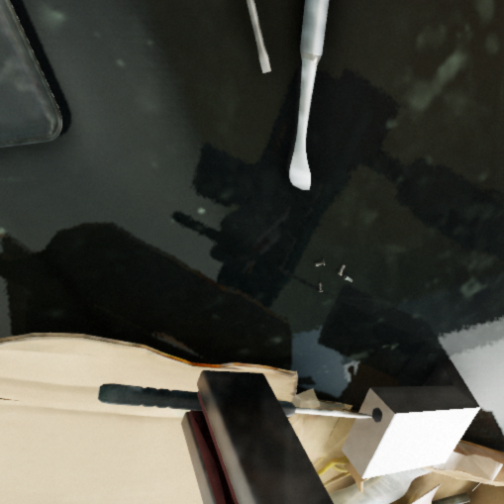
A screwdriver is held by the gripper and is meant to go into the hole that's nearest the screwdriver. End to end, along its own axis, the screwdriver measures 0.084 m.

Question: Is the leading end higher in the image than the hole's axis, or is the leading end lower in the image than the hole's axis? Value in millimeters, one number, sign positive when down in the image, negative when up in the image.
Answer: +0.4

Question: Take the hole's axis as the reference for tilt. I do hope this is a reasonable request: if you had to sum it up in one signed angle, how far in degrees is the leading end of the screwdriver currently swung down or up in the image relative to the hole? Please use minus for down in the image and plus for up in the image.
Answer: -7°

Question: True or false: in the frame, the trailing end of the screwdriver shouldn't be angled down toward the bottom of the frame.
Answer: False

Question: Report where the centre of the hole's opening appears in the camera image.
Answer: (377, 414)

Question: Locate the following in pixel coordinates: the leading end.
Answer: (371, 416)

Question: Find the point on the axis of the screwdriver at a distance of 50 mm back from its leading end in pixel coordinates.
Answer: (237, 405)

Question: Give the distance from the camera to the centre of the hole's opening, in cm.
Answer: 13.9 cm

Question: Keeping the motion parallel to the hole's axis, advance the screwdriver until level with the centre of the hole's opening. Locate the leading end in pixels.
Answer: (377, 416)

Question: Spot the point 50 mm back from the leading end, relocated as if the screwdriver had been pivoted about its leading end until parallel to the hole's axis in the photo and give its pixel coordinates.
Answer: (236, 426)

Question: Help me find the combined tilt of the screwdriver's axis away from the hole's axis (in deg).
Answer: 7°
